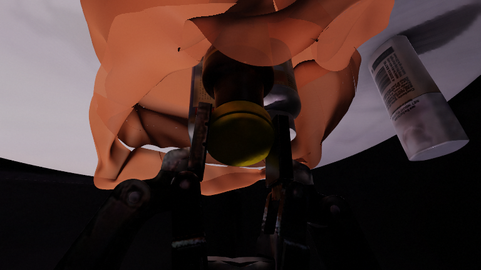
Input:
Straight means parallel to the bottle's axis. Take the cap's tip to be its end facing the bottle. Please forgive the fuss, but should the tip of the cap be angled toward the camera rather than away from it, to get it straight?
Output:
Yes
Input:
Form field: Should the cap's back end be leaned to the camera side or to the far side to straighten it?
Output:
The back end should be leaned 20.9° to the far side.
